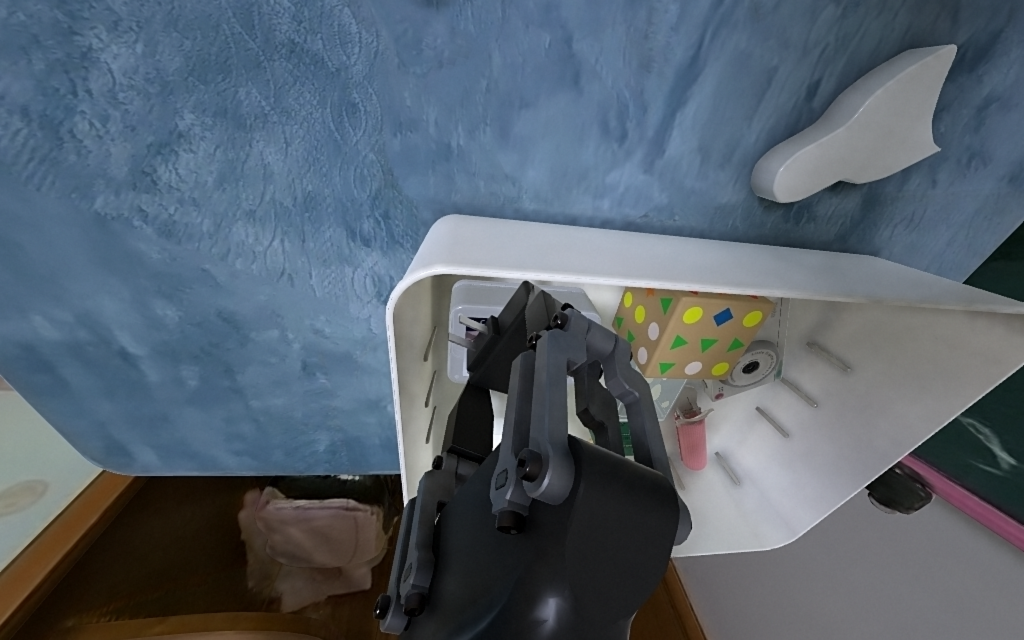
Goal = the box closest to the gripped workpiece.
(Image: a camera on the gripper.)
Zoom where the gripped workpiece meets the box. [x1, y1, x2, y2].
[350, 90, 690, 430]
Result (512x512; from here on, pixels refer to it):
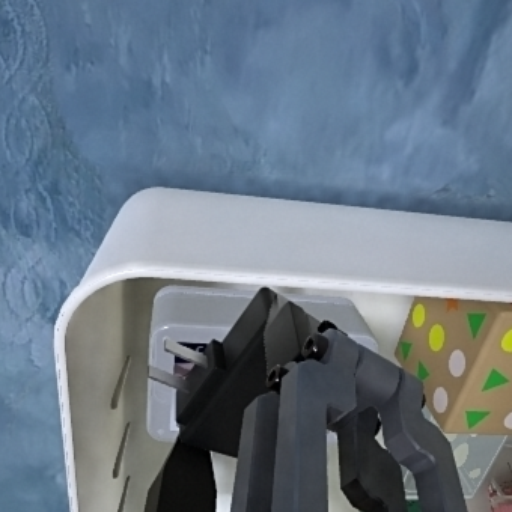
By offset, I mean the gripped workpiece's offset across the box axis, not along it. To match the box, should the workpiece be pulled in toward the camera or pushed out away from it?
Pushed out
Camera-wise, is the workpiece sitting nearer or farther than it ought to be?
nearer
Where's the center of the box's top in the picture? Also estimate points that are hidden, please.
x=260, y=392
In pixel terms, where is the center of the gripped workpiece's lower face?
x=252, y=362
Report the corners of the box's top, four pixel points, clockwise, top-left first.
x=150, y=323, x=385, y=337, x=347, y=447, x=146, y=443
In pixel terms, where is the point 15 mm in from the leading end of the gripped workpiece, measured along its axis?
x=257, y=386
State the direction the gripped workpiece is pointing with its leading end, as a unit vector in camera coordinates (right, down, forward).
[-0.12, -0.56, 0.82]
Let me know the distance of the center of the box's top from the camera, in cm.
20.0 cm
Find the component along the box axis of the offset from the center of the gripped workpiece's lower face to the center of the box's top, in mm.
2.3 mm
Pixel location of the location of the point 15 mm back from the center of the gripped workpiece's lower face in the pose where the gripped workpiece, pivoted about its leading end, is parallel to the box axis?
x=257, y=386
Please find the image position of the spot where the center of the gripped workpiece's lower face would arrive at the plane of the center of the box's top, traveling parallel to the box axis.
x=251, y=358
